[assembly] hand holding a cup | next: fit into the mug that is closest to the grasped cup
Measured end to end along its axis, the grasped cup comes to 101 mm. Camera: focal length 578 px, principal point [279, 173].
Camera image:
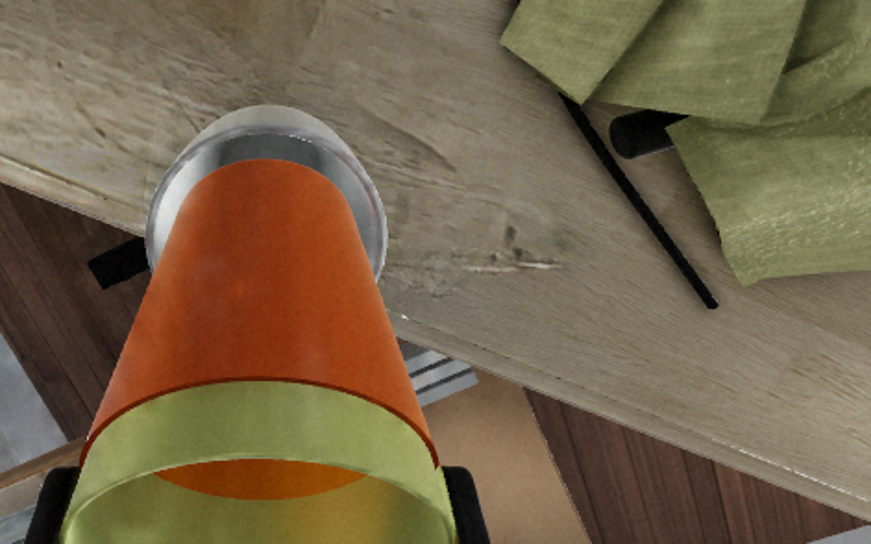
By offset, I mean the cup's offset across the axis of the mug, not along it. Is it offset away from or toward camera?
Toward

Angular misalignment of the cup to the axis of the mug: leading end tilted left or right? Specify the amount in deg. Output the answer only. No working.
1° left

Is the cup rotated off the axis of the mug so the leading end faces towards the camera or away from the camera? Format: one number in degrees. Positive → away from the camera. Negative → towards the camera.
-19

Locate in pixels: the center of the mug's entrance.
[266, 244]

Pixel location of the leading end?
[265, 228]

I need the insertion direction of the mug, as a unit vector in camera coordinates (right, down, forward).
[0.00, -0.27, 0.96]

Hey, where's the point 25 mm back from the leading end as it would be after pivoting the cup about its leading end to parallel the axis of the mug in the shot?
[263, 258]

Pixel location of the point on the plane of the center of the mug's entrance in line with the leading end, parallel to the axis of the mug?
[266, 207]

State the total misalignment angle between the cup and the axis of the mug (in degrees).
19
